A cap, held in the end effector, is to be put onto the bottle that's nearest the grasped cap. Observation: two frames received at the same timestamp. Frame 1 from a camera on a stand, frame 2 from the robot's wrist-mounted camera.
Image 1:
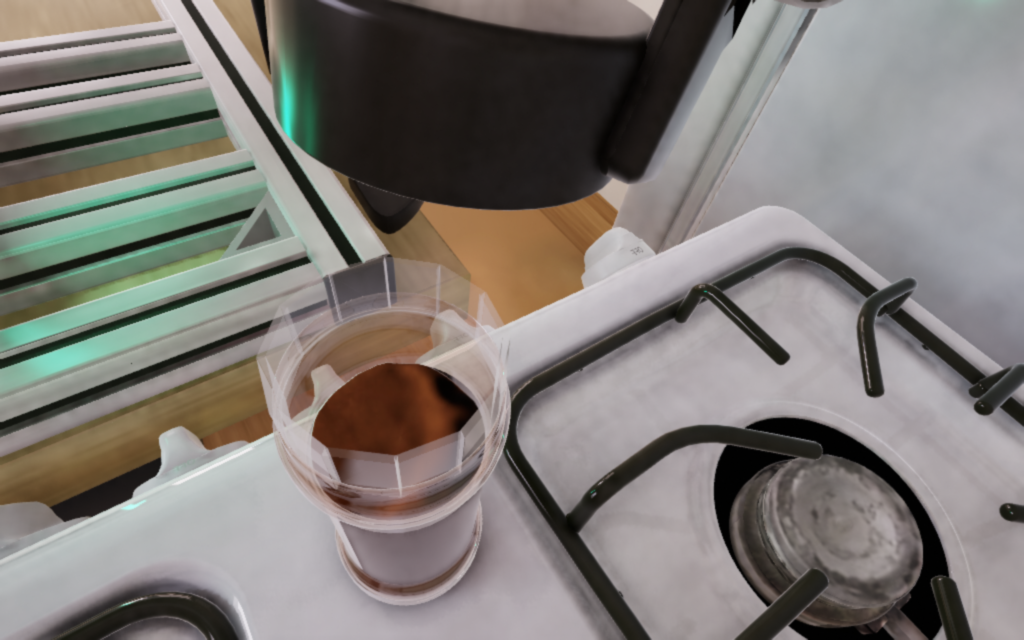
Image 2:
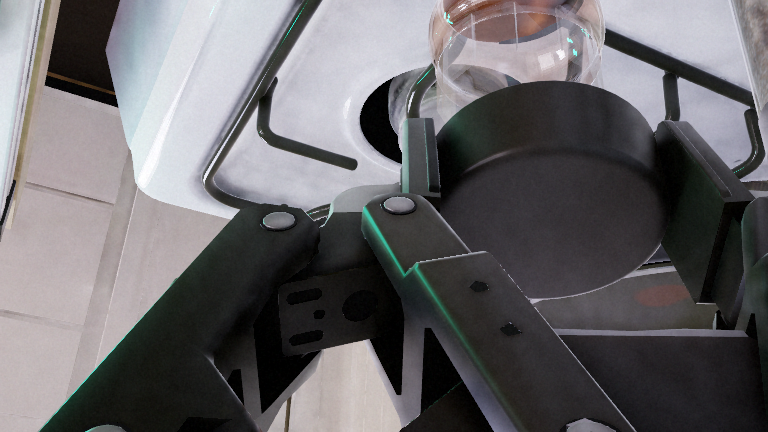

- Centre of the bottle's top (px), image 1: (389, 345)
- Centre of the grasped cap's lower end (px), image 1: (456, 122)
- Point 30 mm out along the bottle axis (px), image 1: (374, 218)
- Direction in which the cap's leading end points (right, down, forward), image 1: [-0.20, 0.73, 0.66]
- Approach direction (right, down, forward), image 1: [-0.12, 0.60, 0.79]
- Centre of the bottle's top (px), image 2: (519, 103)
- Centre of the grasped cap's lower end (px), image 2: (539, 167)
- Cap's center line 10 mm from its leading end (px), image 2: (543, 201)
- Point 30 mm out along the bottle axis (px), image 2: (526, 200)
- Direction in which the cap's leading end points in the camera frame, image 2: [0.05, -0.75, 0.66]
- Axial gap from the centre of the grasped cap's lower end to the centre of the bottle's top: 33.8 mm
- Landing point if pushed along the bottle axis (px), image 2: (529, 50)
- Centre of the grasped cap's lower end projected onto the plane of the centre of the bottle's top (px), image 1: (450, 273)

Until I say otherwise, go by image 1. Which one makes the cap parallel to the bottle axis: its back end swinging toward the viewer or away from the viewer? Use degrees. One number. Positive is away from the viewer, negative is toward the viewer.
-10

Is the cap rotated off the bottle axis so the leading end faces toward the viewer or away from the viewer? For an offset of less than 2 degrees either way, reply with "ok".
Toward

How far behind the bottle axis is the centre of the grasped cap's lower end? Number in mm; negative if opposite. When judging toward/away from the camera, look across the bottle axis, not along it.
16.9
